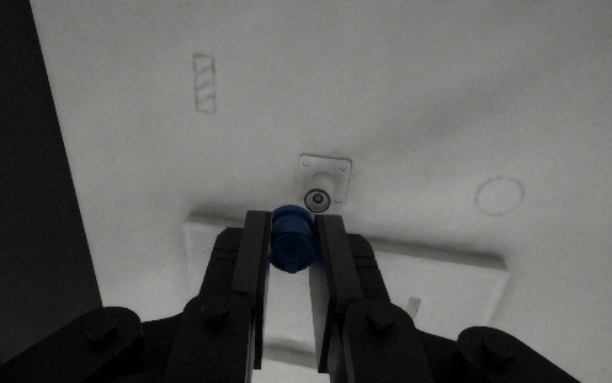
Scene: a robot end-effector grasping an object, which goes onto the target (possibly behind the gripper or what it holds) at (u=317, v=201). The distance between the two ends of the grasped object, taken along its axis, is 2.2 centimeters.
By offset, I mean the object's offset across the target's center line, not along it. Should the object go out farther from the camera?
No
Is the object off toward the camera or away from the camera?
away from the camera
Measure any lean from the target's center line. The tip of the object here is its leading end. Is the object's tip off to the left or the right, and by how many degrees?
The left, 10°
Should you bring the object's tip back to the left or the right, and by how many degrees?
The right, 10°
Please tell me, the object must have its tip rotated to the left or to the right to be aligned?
To the right.
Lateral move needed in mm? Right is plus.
6 mm
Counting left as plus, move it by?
-6 mm
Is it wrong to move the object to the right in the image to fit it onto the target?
No
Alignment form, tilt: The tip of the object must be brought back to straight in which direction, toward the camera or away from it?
The tip must be brought back 3° toward the camera.
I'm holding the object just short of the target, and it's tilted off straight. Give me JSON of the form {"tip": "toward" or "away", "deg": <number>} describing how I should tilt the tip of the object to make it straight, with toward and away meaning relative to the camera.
{"tip": "toward", "deg": 3}
